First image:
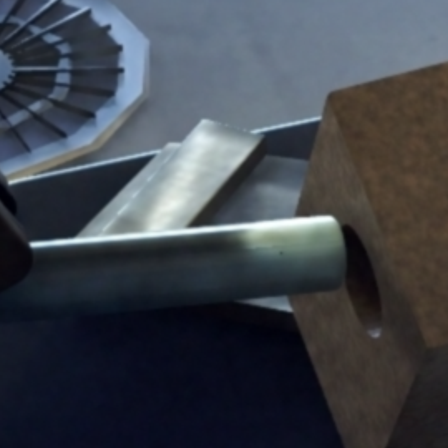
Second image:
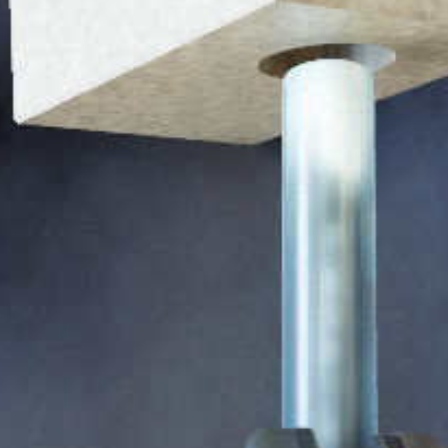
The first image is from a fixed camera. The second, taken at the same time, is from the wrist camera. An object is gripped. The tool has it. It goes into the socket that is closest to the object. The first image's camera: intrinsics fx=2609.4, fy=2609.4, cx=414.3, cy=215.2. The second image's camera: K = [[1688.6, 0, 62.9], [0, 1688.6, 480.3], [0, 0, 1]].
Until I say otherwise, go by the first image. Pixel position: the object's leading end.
[335, 252]
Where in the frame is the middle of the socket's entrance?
[360, 280]
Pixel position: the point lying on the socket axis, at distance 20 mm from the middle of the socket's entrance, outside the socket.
[218, 320]
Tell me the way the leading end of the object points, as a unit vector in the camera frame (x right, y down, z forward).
[0.94, -0.08, 0.34]
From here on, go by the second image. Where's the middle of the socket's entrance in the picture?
[326, 62]
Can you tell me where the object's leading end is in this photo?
[328, 76]
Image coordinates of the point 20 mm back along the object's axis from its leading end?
[328, 248]
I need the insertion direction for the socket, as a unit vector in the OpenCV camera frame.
[-0.04, -1.00, 0.02]
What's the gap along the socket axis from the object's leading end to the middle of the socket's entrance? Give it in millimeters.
3.0 mm
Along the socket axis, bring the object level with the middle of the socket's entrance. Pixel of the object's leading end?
[327, 49]
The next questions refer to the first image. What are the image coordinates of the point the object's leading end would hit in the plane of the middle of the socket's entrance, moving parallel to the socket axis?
[356, 247]
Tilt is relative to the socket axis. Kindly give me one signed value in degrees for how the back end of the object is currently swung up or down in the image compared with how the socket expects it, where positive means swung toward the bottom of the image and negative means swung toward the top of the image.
-10°
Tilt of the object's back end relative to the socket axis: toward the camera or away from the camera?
Toward
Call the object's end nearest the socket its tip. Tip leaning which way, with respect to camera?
Away from the camera.
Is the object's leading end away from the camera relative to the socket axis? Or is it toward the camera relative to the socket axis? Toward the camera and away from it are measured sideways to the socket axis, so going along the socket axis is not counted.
Toward
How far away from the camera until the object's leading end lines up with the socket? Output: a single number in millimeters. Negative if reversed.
2.8
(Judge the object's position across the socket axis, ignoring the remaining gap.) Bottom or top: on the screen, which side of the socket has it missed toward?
top
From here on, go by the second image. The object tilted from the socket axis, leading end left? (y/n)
No
